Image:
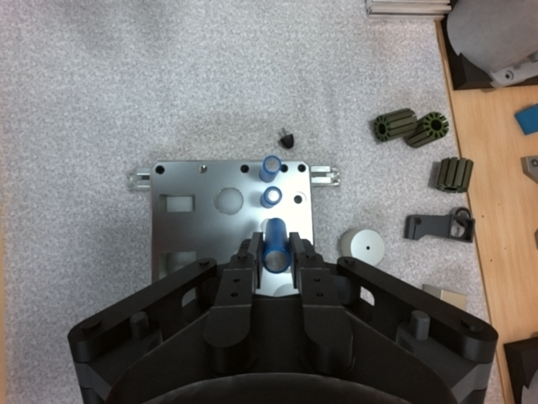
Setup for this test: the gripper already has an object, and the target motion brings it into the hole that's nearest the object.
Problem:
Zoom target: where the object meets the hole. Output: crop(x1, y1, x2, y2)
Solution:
crop(220, 160, 320, 260)
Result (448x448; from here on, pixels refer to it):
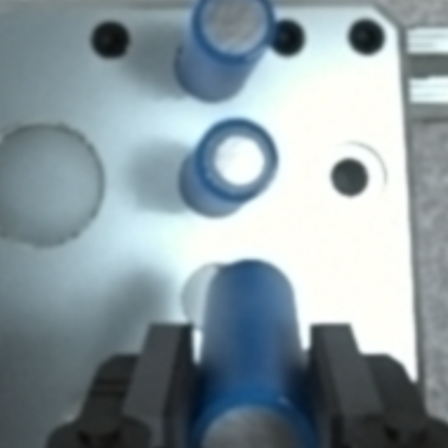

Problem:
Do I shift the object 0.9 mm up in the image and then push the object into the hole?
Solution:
No. That move goes the wrong way. Tilt the object's tail end 7° right and 18° up in the image, pivoting on its leading end. Move the object 0.9 mm down in the image. Then guide it straight in.

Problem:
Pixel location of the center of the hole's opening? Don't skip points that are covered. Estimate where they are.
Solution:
[220, 299]

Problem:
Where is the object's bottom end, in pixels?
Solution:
[251, 299]

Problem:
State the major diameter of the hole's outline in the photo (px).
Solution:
75

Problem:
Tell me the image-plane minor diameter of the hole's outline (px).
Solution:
72

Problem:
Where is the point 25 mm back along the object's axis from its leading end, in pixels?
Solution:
[251, 347]

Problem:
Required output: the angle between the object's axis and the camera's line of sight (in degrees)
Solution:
19

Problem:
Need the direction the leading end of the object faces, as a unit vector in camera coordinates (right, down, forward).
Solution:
[0.03, -0.22, 0.97]

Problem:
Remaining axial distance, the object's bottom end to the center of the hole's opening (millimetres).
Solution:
Hard to tell when looking along the axis: roughly 39 to 66 mm. A side view would help.

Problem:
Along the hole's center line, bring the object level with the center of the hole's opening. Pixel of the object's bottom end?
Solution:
[219, 295]

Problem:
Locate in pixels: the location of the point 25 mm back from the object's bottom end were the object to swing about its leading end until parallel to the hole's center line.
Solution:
[271, 301]
